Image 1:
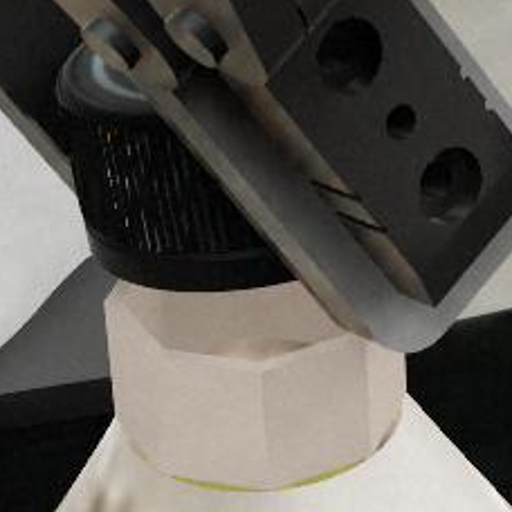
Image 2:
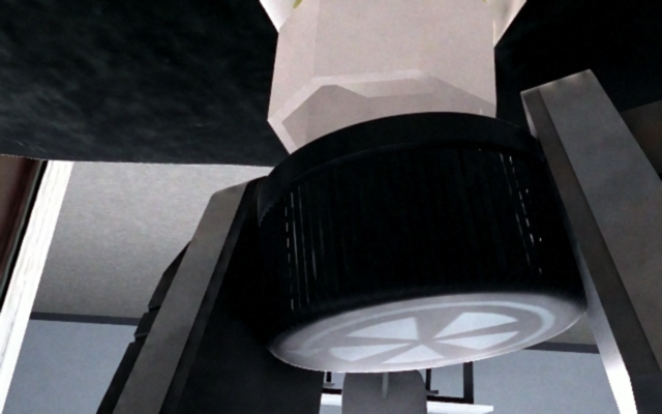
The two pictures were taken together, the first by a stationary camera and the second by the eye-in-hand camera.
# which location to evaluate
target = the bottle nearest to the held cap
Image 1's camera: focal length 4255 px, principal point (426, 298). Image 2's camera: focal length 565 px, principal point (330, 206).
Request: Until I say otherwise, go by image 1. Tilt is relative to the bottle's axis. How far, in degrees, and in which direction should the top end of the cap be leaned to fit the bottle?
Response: 7° to the right

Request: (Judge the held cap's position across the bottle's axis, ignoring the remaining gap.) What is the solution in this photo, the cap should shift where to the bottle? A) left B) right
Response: A

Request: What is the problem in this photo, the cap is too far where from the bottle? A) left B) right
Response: B

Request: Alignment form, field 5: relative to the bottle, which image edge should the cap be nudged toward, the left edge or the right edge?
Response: Left edge

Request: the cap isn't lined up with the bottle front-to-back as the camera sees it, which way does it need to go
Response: forward, toward the camera

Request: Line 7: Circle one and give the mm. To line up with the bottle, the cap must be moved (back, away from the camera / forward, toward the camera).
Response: Forward, toward the camera, 3 mm

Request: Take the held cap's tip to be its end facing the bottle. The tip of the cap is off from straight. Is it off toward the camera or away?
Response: toward

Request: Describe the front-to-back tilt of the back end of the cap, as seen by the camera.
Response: Leaning away from the camera

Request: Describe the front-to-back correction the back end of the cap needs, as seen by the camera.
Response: Leaning toward the camera
